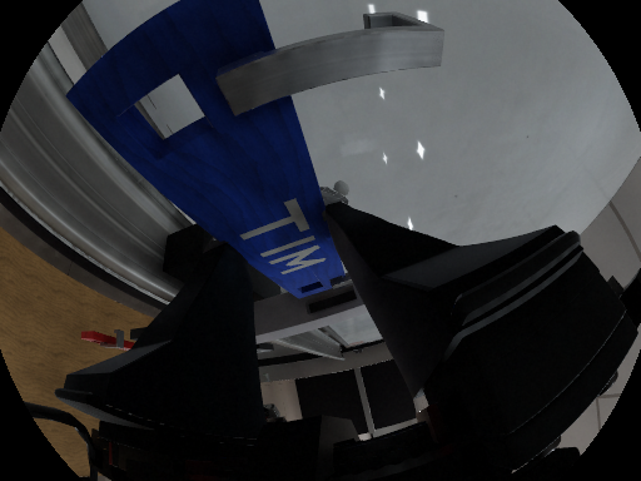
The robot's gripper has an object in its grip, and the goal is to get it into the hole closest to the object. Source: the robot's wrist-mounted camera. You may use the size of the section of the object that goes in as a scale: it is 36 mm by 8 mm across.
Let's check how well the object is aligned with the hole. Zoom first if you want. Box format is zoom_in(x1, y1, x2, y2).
zoom_in(190, 120, 450, 380)
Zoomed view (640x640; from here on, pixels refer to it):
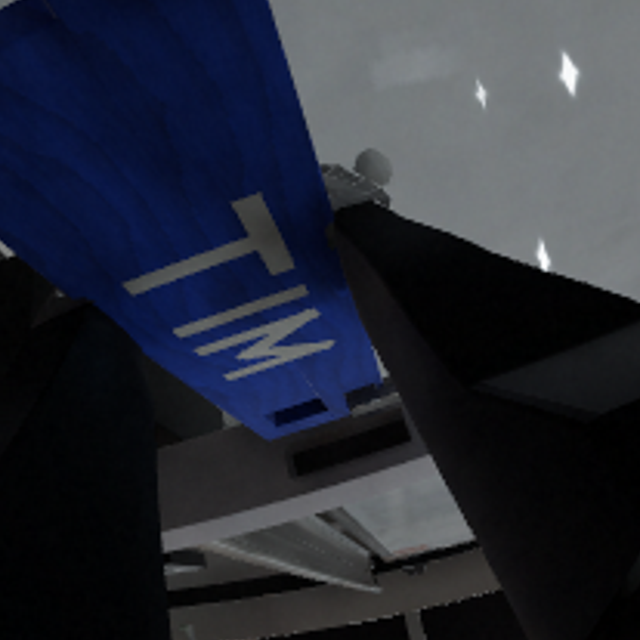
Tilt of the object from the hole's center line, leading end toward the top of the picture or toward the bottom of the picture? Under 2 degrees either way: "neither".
up
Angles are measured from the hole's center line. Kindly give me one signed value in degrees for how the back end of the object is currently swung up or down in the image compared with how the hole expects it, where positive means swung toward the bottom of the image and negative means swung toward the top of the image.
+4°
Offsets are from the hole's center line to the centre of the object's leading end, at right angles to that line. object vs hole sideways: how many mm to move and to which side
3 mm, right
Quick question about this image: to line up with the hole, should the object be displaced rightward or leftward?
It should be displaced rightward.
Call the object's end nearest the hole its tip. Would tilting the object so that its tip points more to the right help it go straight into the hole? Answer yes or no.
yes
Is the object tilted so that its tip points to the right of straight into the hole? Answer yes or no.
no
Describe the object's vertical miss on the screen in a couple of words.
Too far up
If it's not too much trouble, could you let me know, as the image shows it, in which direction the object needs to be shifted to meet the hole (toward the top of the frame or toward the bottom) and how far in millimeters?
Toward the bottom of the frame, 5 mm
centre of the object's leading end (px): (323, 408)
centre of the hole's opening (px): (345, 443)
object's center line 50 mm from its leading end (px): (280, 352)
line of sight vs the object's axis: 17 degrees
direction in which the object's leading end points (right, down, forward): [0.18, 0.41, 0.90]
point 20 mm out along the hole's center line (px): (333, 426)
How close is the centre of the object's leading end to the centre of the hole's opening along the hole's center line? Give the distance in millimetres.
Hard to tell at this size: probably 14 to 33 mm. A closer look would settle it.
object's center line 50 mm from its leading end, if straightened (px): (273, 335)
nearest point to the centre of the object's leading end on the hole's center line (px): (333, 426)
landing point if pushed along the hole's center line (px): (336, 427)
